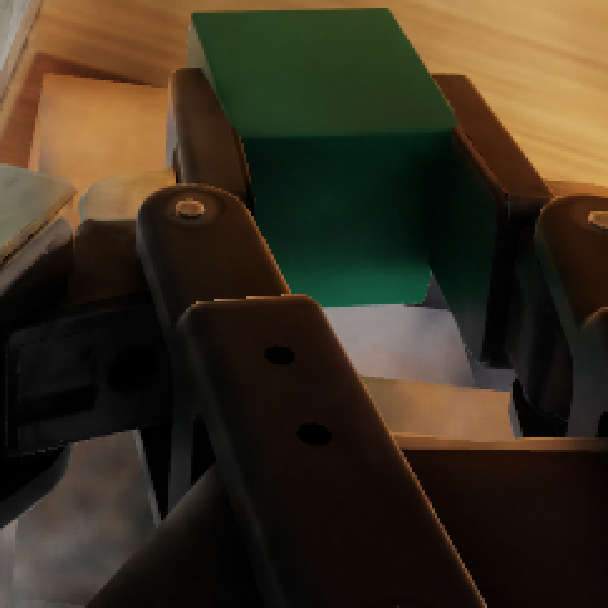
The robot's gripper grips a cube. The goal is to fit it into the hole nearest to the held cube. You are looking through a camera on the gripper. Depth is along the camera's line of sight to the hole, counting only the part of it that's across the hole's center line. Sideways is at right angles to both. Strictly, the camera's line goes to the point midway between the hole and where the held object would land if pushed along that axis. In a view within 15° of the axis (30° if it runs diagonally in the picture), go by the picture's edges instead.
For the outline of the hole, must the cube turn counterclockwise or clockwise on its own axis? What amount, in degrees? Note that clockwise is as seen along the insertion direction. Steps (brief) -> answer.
Across its leading end, its midline runs from (191, 238) to (389, 230)
Matched to the hole, that would run from (189, 230) to (393, 238)
So it's rolled about 7° counterclockwise
=> clockwise, 7 degrees
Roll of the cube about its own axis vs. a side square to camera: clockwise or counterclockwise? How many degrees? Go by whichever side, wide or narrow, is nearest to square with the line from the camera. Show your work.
Across its leading end, its midline runs from (191, 238) to (389, 230)
Square to the camera, that would run from (191, 213) to (395, 256)
So it's rolled about 21° counterclockwise
=> counterclockwise, 21 degrees
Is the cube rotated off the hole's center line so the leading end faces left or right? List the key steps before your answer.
Leading end at (291, 234)
20 mm back along its center line: (310, 122)
If it were straight, that would be at (327, 127)
The difference has a component of 17.2 px left
At about 7.6 px/mm, that's 17.2 / 7.6 = 2.3 mm
Its tail end leans asin(2.3 / 20) = 7° that way, so its leading end points right
=> right
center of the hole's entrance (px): (413, 296)
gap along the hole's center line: 4.5 mm
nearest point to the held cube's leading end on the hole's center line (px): (422, 274)
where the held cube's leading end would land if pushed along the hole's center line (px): (284, 256)
